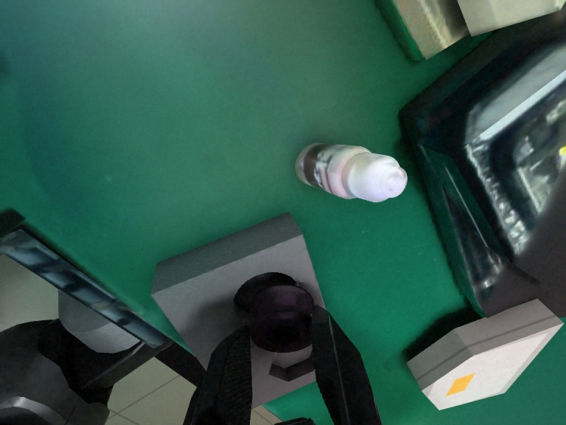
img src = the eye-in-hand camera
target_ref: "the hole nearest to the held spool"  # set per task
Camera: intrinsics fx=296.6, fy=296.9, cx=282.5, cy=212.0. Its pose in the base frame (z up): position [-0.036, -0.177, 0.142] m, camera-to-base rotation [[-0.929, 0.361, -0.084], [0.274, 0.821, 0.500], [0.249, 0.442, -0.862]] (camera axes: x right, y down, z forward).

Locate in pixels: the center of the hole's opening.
[267, 300]

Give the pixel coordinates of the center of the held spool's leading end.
[282, 305]

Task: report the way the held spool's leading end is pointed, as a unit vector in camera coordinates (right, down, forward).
[-0.05, -0.60, 0.80]

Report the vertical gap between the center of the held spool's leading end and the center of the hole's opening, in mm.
5.2 mm

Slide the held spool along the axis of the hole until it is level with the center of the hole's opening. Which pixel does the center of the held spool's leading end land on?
[279, 298]

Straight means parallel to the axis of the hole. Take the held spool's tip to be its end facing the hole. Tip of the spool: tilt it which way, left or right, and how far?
13° to the left

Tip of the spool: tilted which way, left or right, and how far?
13° to the right

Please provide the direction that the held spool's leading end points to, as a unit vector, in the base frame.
[-0.23, -0.11, -0.97]

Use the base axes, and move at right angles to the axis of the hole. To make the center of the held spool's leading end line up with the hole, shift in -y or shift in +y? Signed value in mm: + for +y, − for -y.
-1.8

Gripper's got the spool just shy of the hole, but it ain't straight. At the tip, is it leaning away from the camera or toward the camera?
Toward

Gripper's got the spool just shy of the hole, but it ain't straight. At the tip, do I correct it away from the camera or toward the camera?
Away

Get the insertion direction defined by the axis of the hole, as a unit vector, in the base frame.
[0.00, 0.00, -1.00]

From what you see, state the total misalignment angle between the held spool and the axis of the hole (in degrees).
15°
